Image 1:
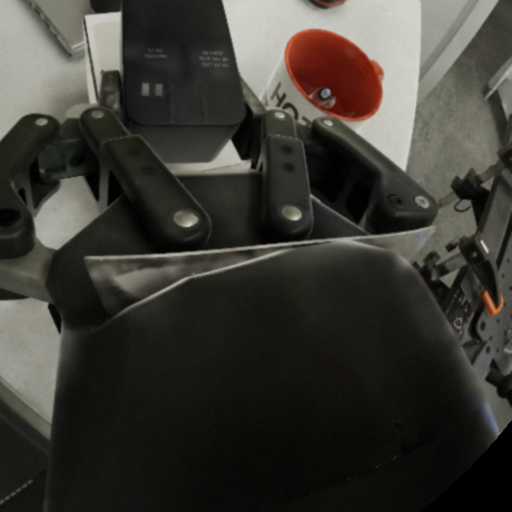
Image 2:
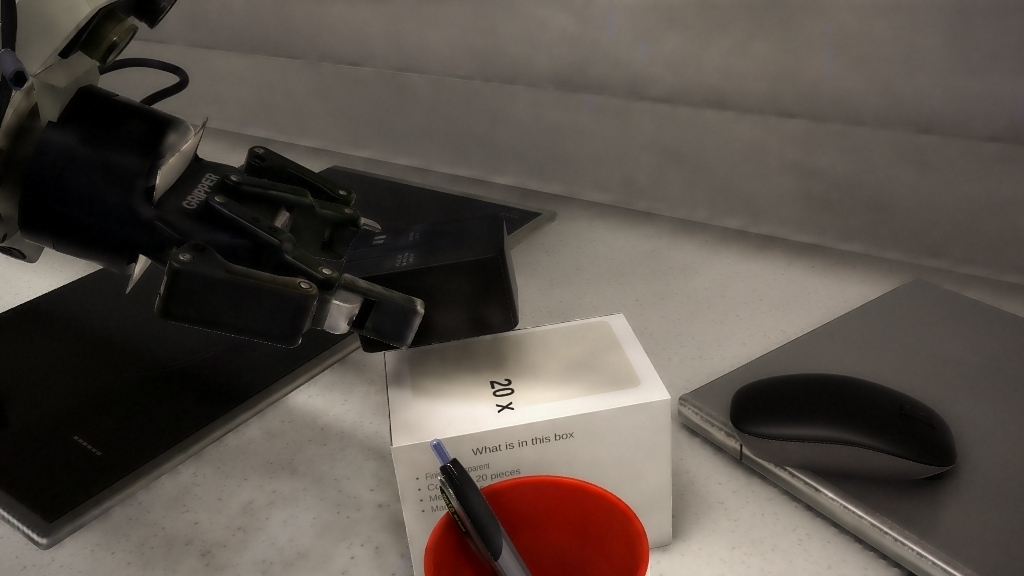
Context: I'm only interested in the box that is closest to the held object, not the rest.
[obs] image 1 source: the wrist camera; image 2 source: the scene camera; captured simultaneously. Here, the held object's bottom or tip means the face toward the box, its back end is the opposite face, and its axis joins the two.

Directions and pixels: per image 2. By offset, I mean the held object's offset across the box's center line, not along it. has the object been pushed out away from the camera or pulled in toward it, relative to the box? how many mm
pushed out away from the camera, 6 mm
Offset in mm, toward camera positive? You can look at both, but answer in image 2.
-6 mm
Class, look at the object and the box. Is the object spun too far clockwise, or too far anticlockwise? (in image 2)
clockwise
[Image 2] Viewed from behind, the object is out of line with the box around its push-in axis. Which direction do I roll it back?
Counterclockwise
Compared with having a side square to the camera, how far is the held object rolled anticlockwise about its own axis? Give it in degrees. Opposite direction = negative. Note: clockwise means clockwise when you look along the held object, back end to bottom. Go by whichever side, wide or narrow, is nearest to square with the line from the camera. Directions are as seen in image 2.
-10.2
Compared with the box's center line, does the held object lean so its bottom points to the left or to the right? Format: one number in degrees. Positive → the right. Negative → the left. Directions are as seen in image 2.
5.3
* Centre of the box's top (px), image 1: (161, 78)
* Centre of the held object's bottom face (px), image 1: (166, 92)
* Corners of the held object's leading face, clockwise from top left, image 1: (119, 33), (203, 35), (220, 163), (119, 163)
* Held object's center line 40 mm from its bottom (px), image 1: (180, 43)
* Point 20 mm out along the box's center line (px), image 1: (165, 57)
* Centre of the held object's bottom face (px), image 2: (442, 318)
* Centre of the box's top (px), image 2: (517, 372)
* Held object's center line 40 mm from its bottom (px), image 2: (423, 244)
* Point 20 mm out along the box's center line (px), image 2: (514, 337)
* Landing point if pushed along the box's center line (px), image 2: (449, 373)
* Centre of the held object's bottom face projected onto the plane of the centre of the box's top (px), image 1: (159, 125)
